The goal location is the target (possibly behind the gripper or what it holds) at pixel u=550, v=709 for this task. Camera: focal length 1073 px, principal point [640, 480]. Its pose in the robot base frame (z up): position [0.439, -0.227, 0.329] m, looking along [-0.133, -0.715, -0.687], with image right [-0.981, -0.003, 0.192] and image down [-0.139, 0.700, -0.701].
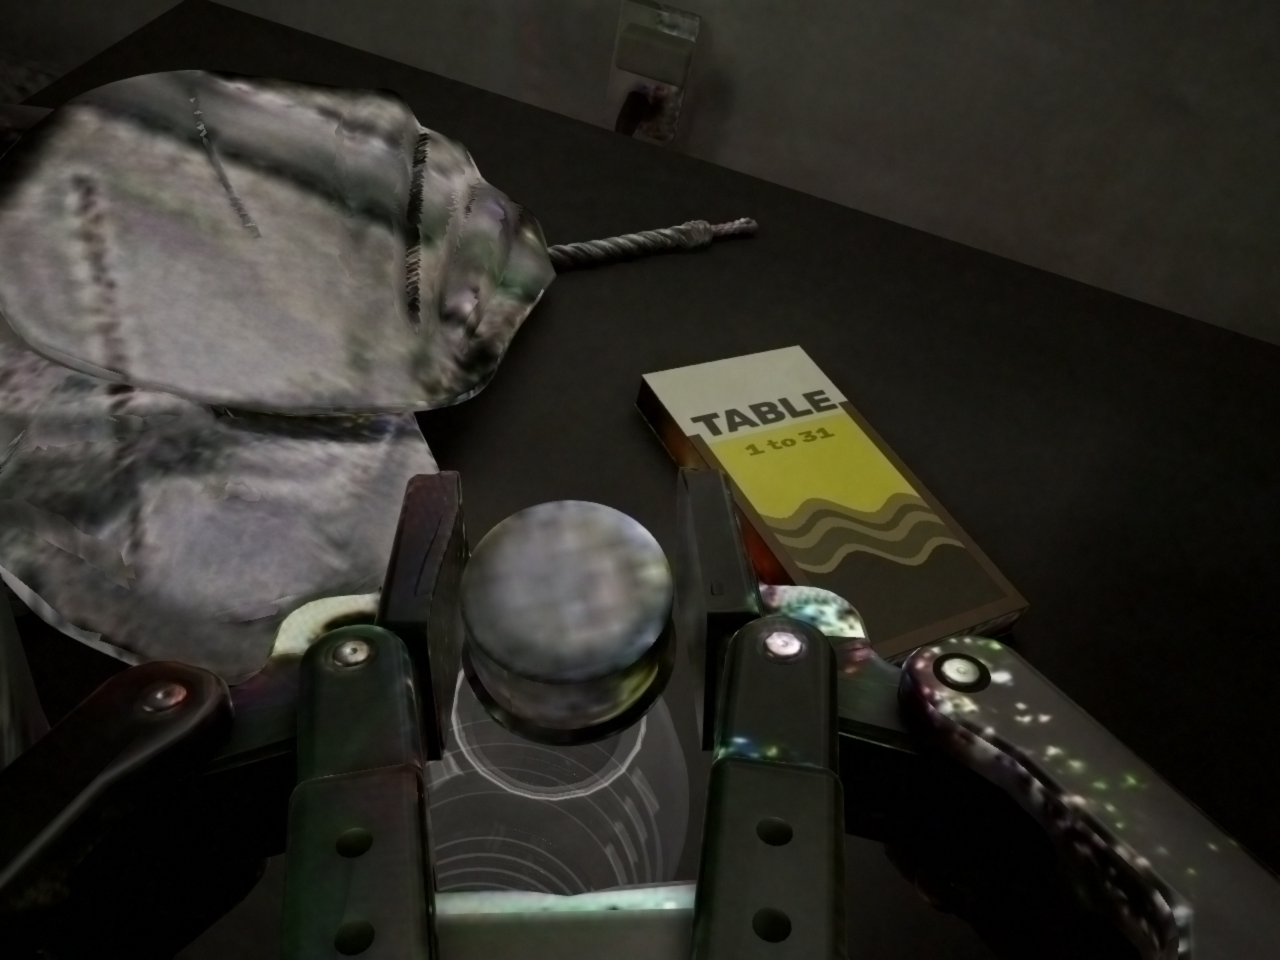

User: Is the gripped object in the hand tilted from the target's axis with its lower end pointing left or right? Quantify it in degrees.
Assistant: Right, 8°

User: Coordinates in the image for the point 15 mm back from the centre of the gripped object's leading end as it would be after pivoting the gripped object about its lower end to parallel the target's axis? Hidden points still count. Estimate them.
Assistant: [585, 583]

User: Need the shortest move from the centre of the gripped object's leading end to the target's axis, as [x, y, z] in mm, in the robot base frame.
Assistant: [0.1, -3.6, 0.0]

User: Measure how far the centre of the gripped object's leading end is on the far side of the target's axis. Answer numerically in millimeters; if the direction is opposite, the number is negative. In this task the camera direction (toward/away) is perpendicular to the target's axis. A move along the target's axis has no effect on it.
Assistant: -4

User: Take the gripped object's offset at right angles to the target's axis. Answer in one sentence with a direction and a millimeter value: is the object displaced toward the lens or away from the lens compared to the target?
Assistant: It is displaced 4 mm toward the lens.

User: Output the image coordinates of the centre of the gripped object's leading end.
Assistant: [569, 646]

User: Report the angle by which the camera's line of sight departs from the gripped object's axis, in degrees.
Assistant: 28°

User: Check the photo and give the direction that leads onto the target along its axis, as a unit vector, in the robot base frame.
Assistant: [0.00, 0.00, -1.00]

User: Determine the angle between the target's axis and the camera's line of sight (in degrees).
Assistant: 34°

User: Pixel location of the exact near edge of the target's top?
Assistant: [525, 808]

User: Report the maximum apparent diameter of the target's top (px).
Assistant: 219 px

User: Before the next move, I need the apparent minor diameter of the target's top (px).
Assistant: 187 px

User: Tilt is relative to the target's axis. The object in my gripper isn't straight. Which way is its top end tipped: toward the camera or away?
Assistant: Toward the camera.

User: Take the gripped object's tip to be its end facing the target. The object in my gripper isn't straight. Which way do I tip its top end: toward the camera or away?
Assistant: Away from the camera.

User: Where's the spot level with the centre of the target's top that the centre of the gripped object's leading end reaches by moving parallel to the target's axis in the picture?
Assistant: [549, 727]

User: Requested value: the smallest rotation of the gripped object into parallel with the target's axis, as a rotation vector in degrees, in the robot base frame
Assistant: [9, -10, 0]

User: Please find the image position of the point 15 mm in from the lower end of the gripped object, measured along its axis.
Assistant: [566, 596]
